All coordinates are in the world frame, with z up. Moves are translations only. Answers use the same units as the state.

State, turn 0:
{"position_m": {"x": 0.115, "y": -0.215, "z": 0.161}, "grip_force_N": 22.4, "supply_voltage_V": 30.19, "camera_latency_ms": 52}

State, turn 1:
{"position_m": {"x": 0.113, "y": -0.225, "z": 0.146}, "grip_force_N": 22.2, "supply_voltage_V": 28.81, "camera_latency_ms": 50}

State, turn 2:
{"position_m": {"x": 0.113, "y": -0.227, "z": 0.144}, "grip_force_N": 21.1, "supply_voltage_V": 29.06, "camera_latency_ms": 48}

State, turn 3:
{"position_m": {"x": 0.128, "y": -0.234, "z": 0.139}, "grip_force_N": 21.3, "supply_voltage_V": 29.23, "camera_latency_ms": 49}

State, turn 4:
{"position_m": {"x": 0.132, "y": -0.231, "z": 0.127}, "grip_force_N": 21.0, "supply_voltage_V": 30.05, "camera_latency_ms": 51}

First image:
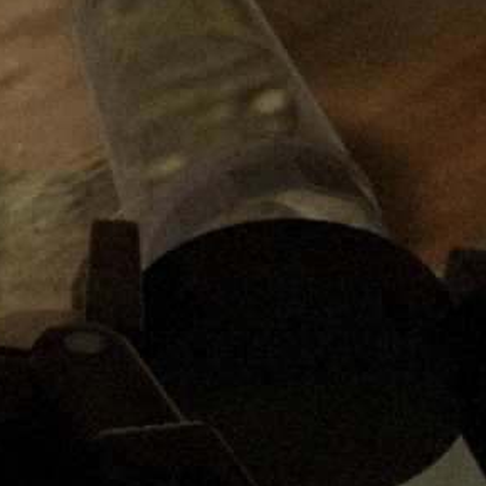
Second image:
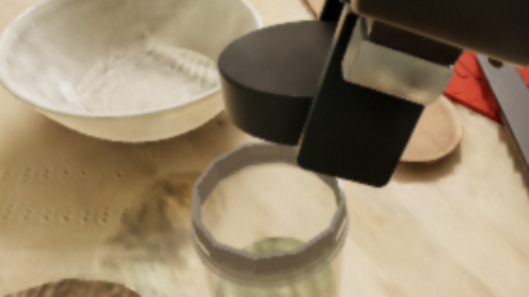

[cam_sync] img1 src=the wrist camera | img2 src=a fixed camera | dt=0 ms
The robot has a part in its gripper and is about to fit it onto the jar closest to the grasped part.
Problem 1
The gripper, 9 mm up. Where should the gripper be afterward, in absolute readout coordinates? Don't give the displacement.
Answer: {"x": 0.132, "y": -0.231, "z": 0.136}

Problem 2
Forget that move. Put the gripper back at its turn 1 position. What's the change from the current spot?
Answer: {"x": -0.019, "y": 0.006, "z": 0.019}

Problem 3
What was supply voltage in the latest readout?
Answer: 30.05 V

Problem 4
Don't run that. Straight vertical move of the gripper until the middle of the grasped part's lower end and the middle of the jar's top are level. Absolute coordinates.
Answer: {"x": 0.132, "y": -0.231, "z": 0.099}
